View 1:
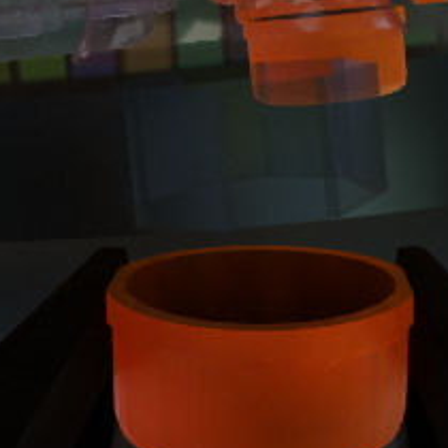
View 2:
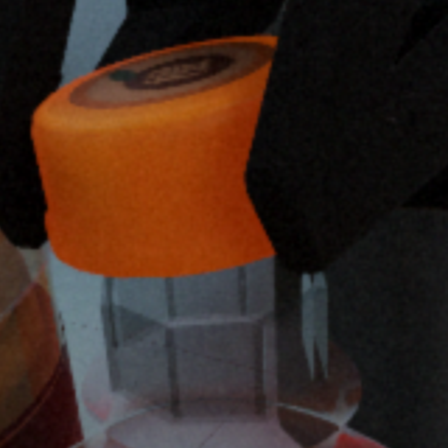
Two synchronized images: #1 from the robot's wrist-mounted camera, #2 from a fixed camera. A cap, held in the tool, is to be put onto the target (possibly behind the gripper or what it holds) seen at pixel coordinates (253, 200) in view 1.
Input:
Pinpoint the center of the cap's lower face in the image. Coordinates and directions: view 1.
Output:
(260, 282)
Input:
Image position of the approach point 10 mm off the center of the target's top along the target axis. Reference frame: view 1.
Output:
(262, 295)
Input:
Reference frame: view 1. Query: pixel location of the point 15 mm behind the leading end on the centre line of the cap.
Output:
(259, 414)
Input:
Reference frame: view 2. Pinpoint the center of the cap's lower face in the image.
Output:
(189, 215)
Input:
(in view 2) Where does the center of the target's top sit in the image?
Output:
(206, 276)
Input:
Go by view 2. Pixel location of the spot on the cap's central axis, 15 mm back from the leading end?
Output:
(169, 87)
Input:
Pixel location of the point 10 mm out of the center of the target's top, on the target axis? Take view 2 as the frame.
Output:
(202, 200)
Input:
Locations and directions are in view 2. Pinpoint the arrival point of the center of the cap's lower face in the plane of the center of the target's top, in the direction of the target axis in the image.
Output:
(194, 285)
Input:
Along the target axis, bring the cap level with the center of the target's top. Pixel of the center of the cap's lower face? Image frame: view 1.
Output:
(252, 195)
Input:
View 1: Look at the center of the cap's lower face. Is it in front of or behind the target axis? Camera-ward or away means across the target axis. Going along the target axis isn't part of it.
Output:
Behind
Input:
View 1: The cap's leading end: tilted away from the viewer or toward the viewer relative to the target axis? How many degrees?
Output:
Away, 1°
